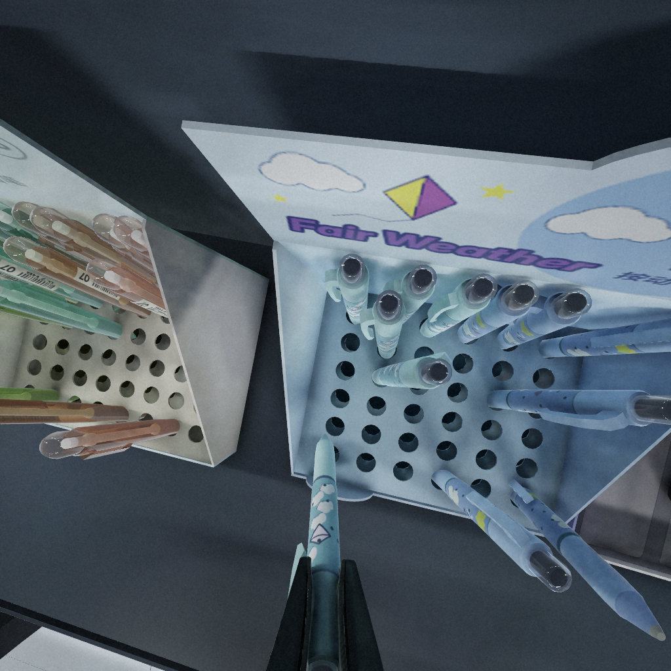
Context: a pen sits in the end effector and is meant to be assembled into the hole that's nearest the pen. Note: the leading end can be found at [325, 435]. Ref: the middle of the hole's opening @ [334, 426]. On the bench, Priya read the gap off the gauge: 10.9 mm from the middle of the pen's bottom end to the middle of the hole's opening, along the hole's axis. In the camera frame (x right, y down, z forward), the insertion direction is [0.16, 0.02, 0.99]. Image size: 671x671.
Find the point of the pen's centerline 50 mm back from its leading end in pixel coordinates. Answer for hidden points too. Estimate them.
[324, 485]
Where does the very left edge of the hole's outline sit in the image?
[325, 426]
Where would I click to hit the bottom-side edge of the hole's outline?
[334, 436]
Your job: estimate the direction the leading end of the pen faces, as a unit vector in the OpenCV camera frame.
[-0.02, -0.19, 0.98]
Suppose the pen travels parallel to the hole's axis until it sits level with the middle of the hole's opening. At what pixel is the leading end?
[328, 431]
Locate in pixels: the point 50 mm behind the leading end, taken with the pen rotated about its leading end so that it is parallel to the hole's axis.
[304, 462]
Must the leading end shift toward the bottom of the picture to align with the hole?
No
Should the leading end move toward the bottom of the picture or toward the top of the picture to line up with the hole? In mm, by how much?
Up, 3 mm
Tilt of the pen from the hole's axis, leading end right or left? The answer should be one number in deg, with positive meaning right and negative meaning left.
-10
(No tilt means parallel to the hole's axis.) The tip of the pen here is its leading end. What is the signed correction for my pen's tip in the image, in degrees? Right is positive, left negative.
10°
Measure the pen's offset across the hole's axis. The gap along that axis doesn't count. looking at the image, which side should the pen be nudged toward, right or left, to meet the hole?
right
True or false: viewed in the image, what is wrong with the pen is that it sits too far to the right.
False
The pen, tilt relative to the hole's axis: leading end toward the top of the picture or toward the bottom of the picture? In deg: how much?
Up, 12 deg
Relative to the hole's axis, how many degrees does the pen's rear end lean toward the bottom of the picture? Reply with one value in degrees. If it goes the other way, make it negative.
12
